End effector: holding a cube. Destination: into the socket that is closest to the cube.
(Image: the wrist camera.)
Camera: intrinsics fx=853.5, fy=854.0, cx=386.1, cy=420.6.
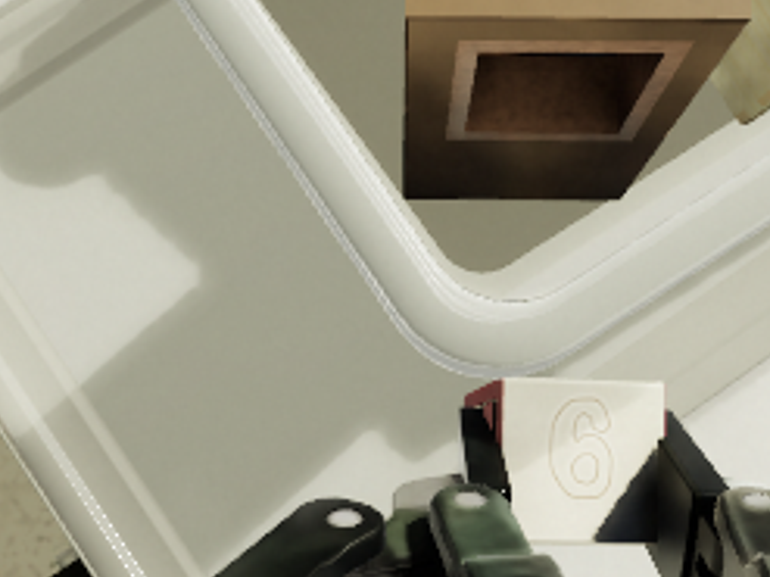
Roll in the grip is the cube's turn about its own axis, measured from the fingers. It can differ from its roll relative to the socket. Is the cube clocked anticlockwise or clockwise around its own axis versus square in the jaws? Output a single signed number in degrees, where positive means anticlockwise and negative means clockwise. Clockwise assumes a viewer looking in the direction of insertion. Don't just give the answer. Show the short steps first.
Across its leading end, its midline runs from x=481, y=386 to x=630, y=391
Square in the fingers, that would run from x=479, y=387 to x=634, y=389
So it's rolled about 9° clockwise
So: -9
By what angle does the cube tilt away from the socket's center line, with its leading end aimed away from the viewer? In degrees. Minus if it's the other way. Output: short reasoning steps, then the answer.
If it were straight, the cube would be seen about 82° from end-on
It's seen about 83° from end-on
Its back end leans 83 - 82 = 1° away from the viewer, so its leading end points toward the viewer
So: -1
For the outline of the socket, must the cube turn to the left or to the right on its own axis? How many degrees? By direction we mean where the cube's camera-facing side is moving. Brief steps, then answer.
Across its leading end, its midline runs from x=481, y=386 to x=630, y=391
Matched to the socket, that would run from x=479, y=387 to x=634, y=389
So it's rolled about 9° to the right
So: Left, 9 deg
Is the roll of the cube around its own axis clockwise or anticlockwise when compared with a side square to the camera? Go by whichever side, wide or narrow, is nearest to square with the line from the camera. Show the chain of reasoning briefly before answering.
Across its leading end, its midline runs from x=481, y=386 to x=630, y=391
Square to the camera, that would run from x=479, y=389 to x=637, y=388
So it's rolled about 19° clockwise
So: Clockwise
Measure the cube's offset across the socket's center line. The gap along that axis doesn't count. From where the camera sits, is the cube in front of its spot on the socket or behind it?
behind
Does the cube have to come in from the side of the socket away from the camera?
Yes
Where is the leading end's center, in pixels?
x=556, y=388
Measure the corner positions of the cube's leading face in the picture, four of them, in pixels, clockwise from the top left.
x=463, y=395, x=502, y=375, x=665, y=381, x=601, y=399
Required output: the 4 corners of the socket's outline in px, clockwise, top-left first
x=478, y=51, x=665, y=53, x=618, y=133, x=464, y=132
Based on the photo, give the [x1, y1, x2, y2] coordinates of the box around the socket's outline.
[464, 51, 665, 133]
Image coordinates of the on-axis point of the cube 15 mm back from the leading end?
x=556, y=465
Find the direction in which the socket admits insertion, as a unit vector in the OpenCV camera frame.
[0.02, -0.99, 0.10]
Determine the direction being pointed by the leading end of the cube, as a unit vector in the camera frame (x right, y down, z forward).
[0.02, -1.00, 0.09]
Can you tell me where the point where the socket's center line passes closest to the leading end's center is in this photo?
x=556, y=387
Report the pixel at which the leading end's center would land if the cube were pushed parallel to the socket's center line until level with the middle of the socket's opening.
x=555, y=101
